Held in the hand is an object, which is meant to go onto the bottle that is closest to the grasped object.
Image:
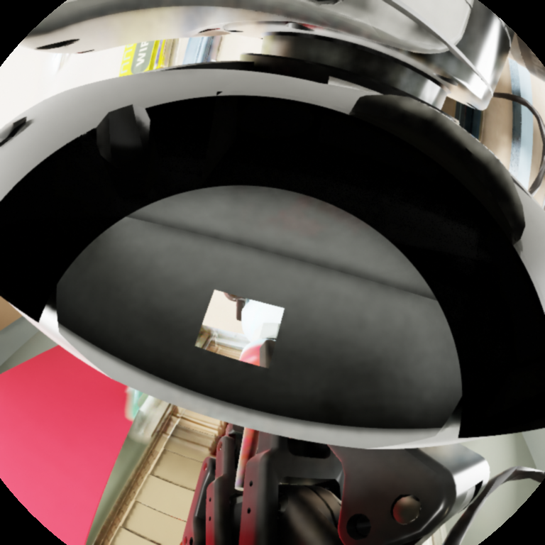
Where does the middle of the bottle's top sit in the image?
(269, 352)

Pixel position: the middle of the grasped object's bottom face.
(266, 359)

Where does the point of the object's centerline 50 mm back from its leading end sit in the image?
(253, 428)

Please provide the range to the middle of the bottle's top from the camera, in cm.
15.0 cm

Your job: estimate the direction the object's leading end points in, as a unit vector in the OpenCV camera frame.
[0.09, -0.30, 0.95]

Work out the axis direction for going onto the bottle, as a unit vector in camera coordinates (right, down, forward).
[0.14, -0.41, 0.90]

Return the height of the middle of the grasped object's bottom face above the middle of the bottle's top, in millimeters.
8.8 mm

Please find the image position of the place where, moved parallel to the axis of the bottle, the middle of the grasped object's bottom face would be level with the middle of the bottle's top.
(268, 349)

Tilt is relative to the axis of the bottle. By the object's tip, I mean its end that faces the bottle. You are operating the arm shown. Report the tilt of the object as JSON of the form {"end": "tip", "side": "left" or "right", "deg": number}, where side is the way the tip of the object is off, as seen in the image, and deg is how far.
{"end": "tip", "side": "left", "deg": 1.7}

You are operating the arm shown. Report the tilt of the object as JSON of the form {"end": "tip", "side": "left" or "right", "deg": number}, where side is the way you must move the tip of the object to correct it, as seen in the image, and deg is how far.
{"end": "tip", "side": "right", "deg": 1.7}

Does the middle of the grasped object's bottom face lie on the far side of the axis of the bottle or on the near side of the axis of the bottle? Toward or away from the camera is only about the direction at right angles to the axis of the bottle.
near side

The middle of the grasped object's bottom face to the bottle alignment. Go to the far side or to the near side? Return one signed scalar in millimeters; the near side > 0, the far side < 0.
-2.0

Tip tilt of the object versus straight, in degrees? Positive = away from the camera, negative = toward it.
+7.4°

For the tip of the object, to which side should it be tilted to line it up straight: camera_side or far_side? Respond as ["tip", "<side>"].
["tip", "camera_side"]

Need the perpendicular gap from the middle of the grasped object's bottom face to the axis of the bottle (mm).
2.2 mm
